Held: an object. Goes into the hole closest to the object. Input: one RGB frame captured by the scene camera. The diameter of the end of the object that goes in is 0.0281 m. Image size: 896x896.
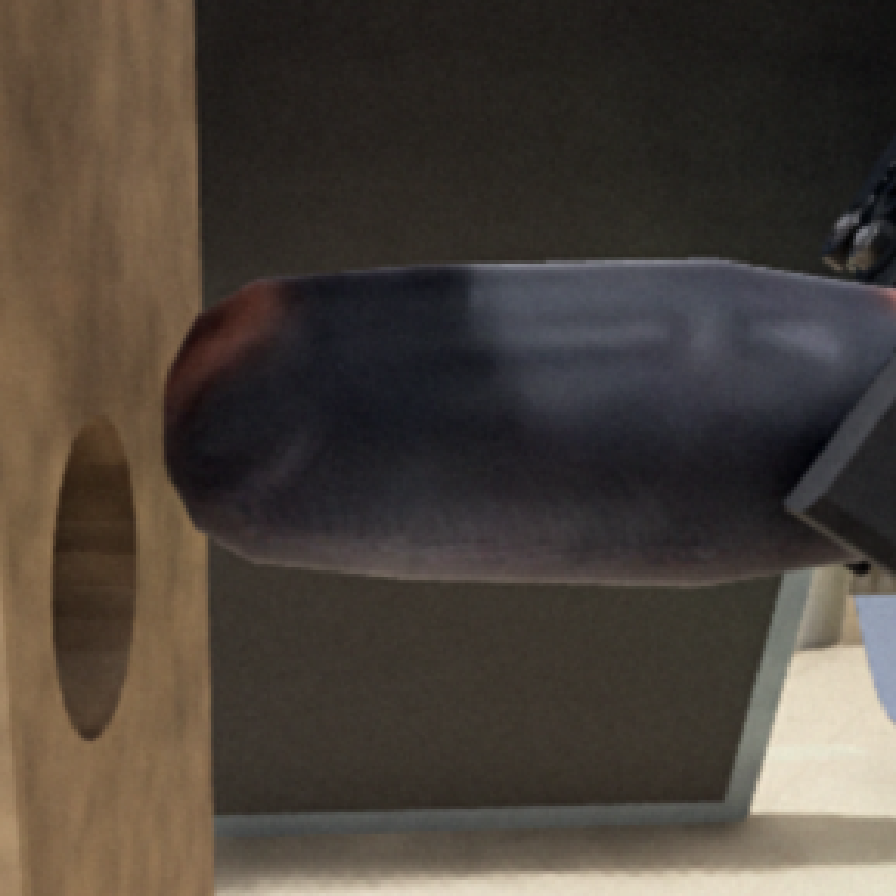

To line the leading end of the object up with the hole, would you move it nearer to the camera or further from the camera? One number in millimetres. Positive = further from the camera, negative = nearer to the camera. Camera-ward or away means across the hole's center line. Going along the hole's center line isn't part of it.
-2.8
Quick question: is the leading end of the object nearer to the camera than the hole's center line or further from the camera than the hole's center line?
further
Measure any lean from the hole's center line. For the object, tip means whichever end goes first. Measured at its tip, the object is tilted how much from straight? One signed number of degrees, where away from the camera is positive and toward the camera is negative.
-7.1°
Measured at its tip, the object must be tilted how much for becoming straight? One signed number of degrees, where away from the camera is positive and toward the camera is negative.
+7.1°
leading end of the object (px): (164,422)
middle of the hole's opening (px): (98,577)
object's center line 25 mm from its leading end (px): (441,424)
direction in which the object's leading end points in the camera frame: [-0.99, -0.02, 0.10]
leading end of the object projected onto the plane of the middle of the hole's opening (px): (108,421)
